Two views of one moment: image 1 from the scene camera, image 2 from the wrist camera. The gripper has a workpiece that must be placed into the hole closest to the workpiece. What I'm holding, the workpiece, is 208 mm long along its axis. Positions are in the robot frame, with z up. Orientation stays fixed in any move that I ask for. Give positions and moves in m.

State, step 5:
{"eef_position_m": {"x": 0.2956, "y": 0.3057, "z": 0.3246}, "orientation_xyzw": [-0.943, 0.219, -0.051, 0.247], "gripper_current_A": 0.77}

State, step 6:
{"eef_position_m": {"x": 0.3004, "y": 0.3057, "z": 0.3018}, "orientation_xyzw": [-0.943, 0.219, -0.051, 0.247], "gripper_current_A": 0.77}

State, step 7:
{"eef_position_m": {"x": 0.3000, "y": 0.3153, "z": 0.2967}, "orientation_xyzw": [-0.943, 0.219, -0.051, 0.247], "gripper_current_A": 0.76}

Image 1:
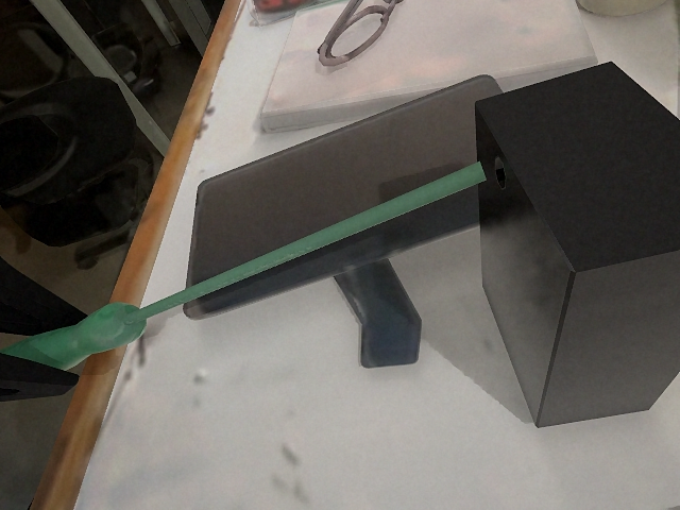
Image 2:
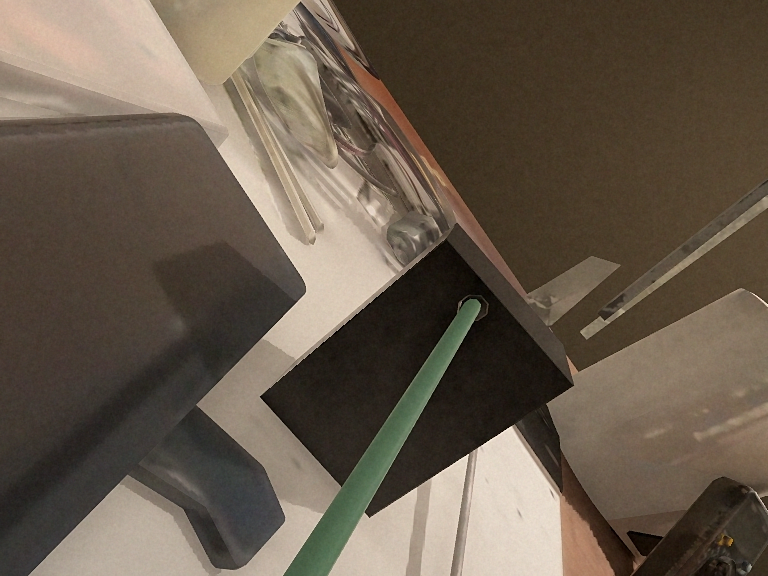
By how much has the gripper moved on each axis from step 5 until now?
{"x": 0.0044, "y": 0.0096, "z": -0.0279}

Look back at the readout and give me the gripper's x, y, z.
{"x": 0.3000, "y": 0.3153, "z": 0.2967}

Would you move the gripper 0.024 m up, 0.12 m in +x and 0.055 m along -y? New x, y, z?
{"x": 0.4200, "y": 0.2603, "z": 0.3207}
